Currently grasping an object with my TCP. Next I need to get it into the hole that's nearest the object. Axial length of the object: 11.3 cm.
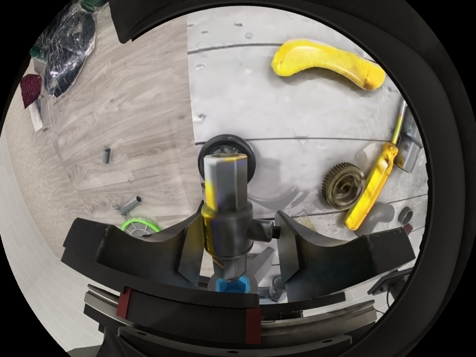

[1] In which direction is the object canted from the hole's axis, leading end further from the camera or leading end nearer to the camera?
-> Nearer
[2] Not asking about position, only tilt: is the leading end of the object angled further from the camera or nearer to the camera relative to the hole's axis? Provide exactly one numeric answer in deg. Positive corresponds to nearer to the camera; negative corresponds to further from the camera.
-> 9
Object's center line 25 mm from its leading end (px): (229, 255)
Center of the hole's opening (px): (232, 285)
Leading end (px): (230, 274)
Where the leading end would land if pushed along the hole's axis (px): (231, 287)
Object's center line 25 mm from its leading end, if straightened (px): (230, 258)
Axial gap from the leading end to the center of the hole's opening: 27.1 mm
